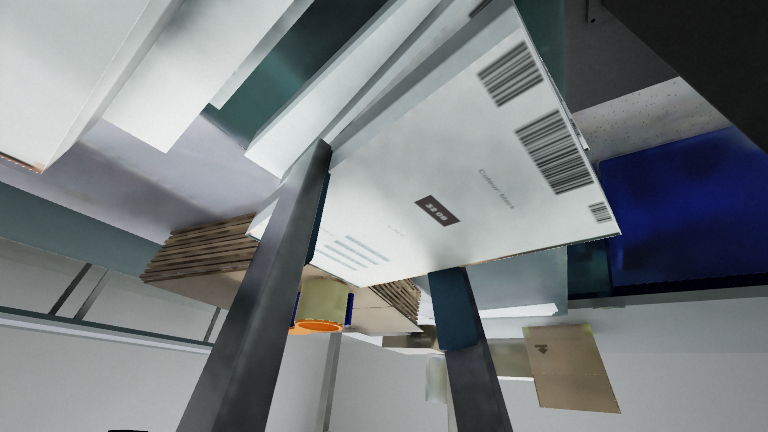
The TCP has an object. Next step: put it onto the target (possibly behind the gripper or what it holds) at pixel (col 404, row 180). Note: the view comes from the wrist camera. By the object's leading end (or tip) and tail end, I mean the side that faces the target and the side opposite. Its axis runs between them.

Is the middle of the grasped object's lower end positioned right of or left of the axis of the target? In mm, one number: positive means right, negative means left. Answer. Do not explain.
-3
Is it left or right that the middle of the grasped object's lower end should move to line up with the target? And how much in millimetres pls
Right, 3 mm
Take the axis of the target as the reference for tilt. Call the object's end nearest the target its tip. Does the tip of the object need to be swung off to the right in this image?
No.
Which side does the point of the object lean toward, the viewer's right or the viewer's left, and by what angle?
The viewer's right, 5.7°
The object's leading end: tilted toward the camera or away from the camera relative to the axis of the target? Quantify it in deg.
Away, 0.6°
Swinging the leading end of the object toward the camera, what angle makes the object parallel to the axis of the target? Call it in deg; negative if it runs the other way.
+0.6
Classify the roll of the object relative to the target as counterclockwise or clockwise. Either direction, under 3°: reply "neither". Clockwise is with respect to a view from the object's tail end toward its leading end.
neither
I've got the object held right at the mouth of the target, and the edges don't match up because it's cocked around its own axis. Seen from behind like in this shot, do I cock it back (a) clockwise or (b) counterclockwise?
b
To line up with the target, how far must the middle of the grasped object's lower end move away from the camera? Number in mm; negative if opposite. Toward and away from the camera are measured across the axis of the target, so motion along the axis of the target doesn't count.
+2
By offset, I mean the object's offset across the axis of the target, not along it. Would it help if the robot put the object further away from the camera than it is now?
Yes
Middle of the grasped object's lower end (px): [398, 195]
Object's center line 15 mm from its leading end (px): [394, 219]
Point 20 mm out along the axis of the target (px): [403, 209]
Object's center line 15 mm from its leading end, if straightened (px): [397, 219]
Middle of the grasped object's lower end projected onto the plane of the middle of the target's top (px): [398, 177]
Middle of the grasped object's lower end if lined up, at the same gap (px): [404, 198]
